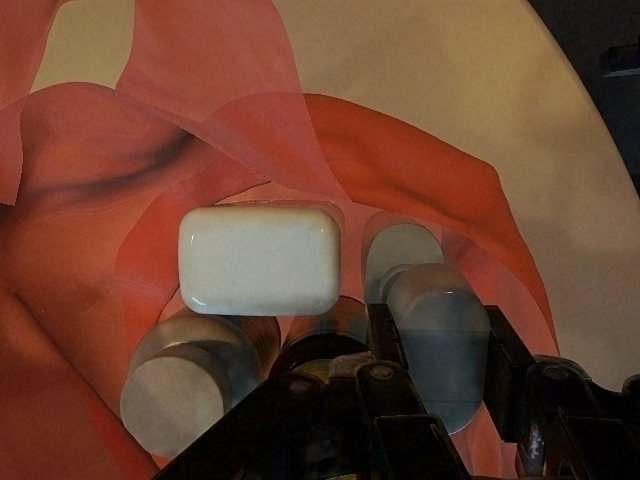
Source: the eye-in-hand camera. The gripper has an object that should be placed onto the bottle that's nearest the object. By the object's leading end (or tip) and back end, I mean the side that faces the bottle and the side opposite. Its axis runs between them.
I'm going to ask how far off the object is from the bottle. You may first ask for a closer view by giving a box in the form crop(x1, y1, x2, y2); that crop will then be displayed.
crop(270, 190, 500, 420)
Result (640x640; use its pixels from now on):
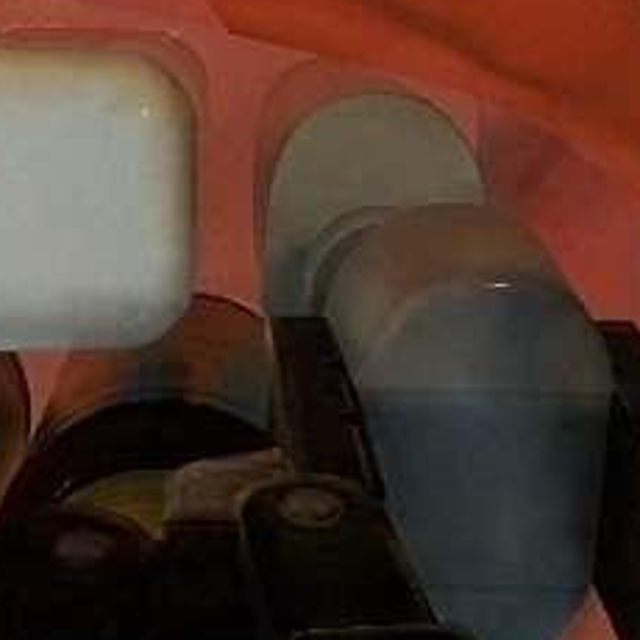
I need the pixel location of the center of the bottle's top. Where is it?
(389, 301)
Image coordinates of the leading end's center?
(438, 396)
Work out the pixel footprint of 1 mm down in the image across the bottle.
8.6
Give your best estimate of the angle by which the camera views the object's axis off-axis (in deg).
28
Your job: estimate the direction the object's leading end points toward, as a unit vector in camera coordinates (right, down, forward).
[0.01, -0.29, 0.96]
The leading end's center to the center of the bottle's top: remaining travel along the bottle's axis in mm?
Hard to tell from nearly end-on: about 0 to 17 mm. A look from the side would help.
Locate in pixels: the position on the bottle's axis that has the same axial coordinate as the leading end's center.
(394, 313)
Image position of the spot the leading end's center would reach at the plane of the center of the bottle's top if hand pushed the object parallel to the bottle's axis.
(431, 382)
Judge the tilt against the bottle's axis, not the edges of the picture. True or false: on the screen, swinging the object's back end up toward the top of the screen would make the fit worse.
False
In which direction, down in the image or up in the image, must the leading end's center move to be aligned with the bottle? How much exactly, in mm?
9.3 mm up
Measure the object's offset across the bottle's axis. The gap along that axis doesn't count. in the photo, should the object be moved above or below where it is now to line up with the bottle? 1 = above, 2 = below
1
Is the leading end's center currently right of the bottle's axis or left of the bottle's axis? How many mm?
4.9 mm right
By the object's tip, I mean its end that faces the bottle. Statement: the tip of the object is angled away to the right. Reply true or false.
false
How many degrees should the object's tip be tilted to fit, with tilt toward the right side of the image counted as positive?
3°
